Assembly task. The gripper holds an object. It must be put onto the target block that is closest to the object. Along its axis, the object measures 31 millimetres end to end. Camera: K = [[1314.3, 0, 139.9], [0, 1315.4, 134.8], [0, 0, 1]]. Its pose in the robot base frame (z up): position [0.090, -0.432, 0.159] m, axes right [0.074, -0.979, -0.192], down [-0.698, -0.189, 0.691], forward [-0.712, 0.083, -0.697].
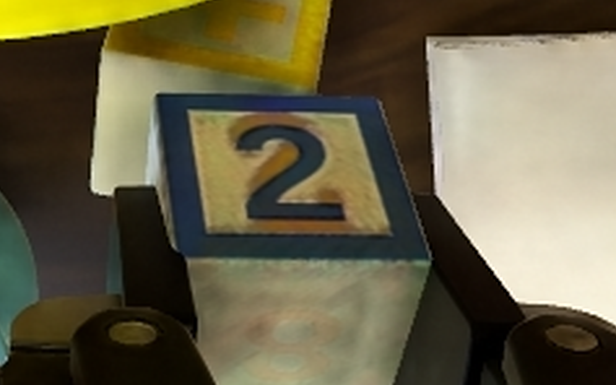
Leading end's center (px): [253, 177]
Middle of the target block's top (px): [195, 145]
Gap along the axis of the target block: 0.6 cm
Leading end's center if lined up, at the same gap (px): [188, 175]
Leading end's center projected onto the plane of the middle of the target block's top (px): [259, 146]
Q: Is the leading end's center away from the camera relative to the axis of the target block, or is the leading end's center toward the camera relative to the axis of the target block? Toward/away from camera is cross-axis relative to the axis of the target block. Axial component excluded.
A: Toward
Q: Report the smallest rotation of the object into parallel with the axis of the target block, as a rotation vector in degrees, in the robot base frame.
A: [-14, -6, 0]
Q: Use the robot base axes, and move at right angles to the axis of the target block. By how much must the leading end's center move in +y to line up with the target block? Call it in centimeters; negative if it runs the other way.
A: 0.9
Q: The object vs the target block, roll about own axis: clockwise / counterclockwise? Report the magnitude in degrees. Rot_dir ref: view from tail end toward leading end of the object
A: 1° counterclockwise
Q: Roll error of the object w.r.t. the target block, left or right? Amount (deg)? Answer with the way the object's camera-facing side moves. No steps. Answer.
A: 1° left
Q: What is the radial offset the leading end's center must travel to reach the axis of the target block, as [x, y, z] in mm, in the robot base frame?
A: [-2.1, 8.9, 0.0]
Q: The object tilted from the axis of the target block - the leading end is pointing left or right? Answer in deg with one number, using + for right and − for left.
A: -14
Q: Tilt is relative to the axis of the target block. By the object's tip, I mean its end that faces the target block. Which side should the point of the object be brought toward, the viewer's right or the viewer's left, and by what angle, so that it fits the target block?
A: The viewer's right, 14°
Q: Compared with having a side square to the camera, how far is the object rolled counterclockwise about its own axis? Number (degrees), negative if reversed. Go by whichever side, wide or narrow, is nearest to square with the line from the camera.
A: -14
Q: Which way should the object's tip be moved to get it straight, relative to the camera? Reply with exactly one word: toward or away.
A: toward
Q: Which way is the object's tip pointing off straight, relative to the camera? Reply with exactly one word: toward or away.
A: away
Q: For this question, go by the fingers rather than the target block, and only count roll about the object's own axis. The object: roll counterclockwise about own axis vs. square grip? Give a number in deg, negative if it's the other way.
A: 1
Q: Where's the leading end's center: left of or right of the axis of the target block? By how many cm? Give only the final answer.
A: 0.9 cm right
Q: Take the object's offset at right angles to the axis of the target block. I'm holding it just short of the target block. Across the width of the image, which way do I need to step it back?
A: To the left.
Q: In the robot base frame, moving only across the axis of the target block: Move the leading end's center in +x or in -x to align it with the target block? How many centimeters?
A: 0.2 cm -x
